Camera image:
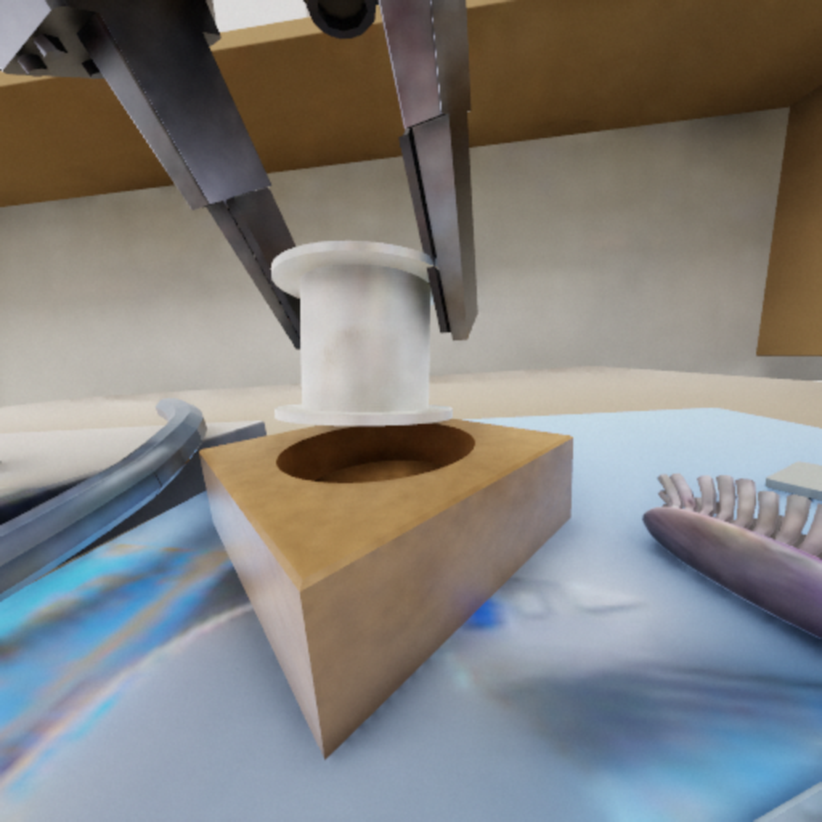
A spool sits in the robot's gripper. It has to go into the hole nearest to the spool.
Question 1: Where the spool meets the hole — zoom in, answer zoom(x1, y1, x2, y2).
zoom(160, 110, 570, 520)
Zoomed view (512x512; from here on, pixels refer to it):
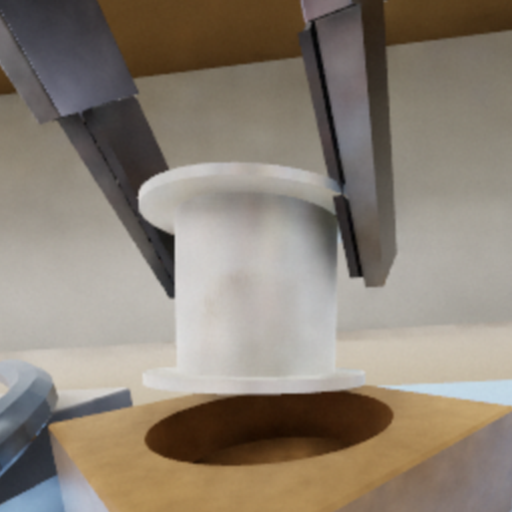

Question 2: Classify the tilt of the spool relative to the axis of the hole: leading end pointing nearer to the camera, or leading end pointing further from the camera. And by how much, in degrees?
nearer, 5°

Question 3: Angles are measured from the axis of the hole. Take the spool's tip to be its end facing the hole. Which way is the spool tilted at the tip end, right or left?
Left

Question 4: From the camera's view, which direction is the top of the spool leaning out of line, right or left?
Right

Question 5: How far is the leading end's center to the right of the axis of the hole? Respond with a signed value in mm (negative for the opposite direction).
-2.4

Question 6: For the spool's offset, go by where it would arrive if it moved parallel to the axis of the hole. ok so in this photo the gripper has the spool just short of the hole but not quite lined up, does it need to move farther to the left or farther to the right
farther to the right

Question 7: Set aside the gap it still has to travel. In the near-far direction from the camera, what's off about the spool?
It's too far from the camera.

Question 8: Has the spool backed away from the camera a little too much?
Yes
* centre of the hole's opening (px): (272, 416)
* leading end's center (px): (258, 380)
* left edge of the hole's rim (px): (149, 429)
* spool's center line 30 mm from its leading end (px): (258, 250)
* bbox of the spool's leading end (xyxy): [142, 372, 364, 394]
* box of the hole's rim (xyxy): [144, 389, 393, 465]
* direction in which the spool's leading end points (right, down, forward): [-0.01, 1.00, 0.08]
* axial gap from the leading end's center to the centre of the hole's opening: 6.2 mm
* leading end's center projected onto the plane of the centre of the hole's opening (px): (260, 405)
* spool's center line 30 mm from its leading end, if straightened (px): (246, 248)
